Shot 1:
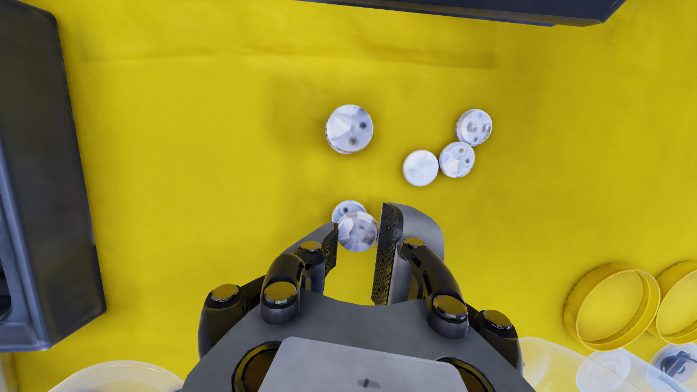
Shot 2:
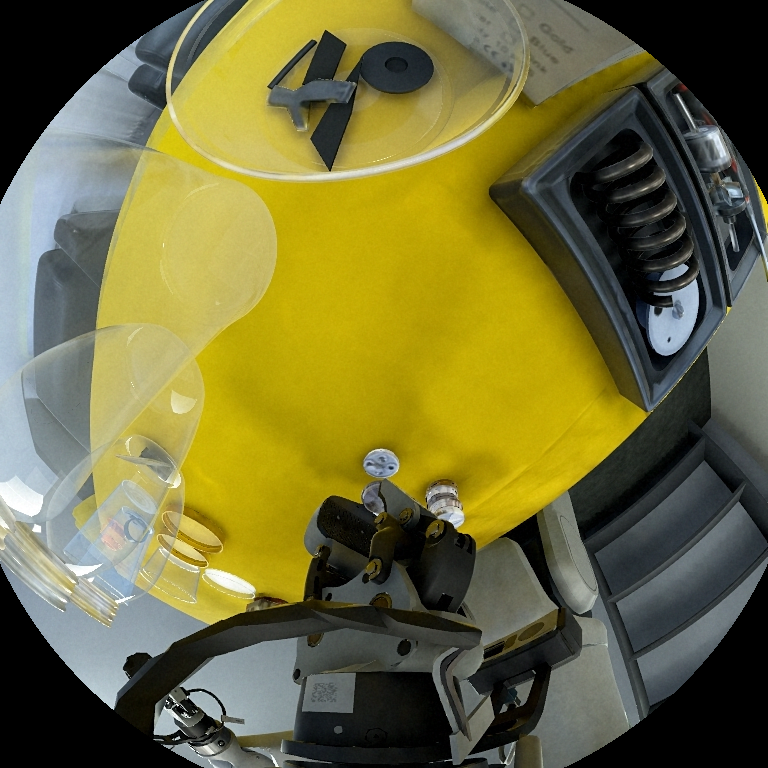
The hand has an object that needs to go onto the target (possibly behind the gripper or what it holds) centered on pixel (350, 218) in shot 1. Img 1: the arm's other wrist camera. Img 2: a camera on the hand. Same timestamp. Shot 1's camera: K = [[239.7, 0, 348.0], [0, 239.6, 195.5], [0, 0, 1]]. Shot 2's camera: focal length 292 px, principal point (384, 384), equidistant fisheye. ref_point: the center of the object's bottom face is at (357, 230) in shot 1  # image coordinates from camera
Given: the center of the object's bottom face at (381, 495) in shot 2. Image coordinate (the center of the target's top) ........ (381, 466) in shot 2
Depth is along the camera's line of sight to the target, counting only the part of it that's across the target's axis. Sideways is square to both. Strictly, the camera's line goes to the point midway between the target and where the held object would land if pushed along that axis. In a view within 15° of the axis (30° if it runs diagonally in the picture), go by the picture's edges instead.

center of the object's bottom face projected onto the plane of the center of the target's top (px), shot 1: (351, 217)
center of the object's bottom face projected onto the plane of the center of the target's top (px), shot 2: (381, 467)
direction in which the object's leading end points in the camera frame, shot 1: [0.03, -0.31, 0.95]
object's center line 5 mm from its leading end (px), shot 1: (357, 234)
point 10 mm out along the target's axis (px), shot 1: (351, 223)
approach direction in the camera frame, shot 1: [-0.12, -0.22, 0.97]
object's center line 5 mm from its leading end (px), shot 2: (381, 499)

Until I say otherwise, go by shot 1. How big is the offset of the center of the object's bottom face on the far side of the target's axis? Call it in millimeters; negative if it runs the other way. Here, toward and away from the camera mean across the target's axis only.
-0.4
